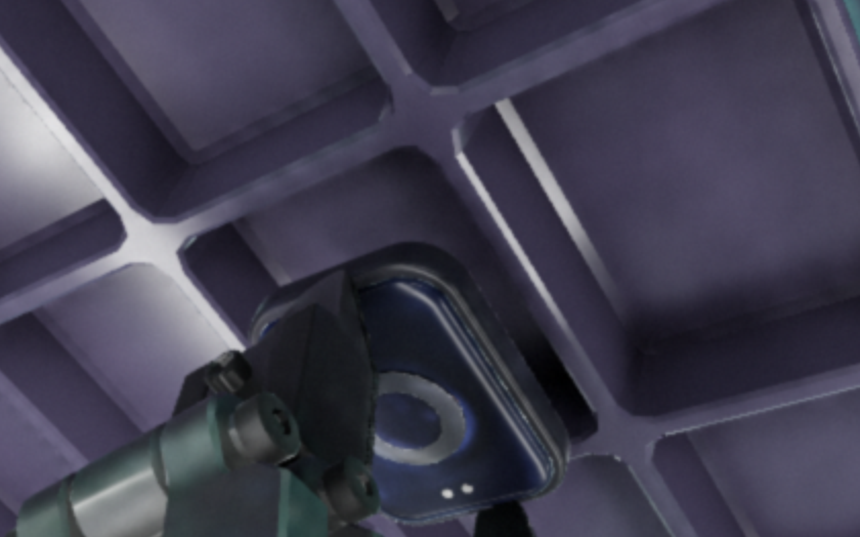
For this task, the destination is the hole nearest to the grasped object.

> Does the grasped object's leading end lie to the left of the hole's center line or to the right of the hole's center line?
Right
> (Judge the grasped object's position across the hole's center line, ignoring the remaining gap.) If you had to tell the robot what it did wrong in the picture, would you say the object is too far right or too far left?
I'd say it's too far right.
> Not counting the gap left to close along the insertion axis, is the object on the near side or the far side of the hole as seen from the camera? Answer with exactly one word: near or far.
near
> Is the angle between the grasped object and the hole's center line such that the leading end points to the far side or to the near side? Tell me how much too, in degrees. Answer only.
Far side, 1 degree
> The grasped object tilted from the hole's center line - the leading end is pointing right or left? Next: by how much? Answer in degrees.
Left, 1 degree
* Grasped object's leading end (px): (418, 378)
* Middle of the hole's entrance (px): (389, 342)
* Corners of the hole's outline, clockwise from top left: (166, 248), (419, 135), (607, 434), (367, 495)
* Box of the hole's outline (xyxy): [166, 135, 607, 495]
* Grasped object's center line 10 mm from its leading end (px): (404, 418)
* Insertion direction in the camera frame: [0.23, -0.65, 0.73]
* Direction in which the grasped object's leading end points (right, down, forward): [0.20, -0.64, 0.74]
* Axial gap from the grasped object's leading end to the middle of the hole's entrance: 17 mm
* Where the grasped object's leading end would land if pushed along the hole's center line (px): (441, 316)
